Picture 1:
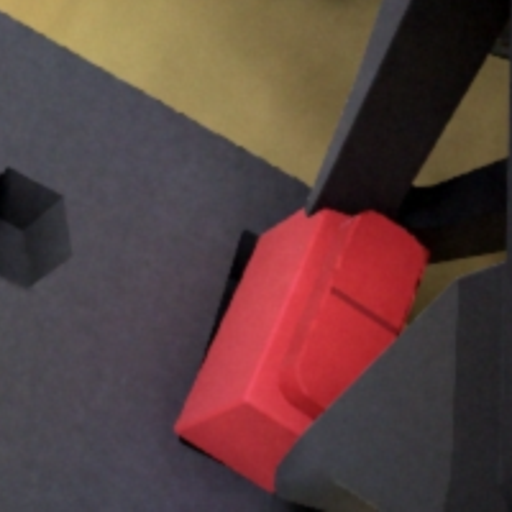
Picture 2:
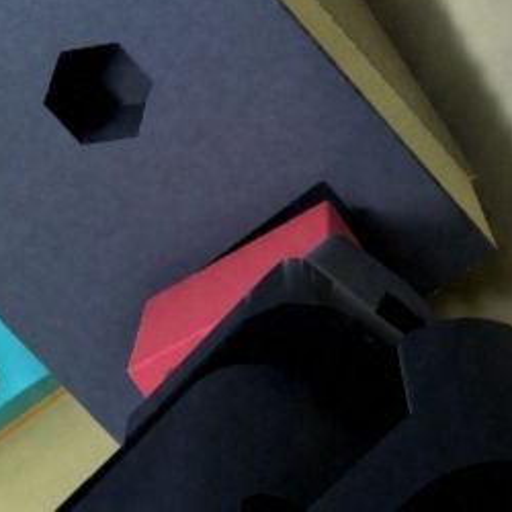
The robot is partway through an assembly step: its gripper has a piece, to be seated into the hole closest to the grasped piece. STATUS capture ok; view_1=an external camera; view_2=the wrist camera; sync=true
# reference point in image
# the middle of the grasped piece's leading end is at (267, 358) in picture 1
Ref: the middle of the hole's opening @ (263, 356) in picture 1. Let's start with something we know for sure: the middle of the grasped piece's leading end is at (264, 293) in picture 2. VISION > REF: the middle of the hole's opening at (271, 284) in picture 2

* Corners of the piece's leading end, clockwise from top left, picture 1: (261, 233), (352, 293), (273, 494), (172, 431)
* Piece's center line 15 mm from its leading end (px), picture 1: (325, 330)
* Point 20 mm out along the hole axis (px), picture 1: (348, 316)
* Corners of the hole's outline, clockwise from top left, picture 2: (150, 306), (323, 179), (396, 261), (222, 383)
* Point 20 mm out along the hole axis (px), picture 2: (272, 358)
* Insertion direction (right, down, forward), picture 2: [0.11, -0.28, 0.95]
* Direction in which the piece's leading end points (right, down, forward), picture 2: [0.15, -0.26, 0.95]
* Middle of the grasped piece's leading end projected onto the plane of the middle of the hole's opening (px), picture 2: (264, 286)
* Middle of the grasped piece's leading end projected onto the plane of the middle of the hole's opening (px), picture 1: (259, 362)

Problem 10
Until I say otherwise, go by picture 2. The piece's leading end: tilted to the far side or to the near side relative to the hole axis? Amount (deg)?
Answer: 1° to the far side

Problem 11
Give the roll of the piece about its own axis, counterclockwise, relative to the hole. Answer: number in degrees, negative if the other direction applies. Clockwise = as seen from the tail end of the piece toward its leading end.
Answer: -6

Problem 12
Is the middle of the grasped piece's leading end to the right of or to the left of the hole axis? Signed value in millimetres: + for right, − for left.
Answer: -1

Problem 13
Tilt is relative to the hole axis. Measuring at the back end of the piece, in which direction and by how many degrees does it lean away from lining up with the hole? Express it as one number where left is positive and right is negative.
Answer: +3°

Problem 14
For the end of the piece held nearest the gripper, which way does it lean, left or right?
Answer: left

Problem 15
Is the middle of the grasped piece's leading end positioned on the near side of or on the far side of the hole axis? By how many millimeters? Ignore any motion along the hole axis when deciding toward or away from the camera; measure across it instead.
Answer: 0 mm
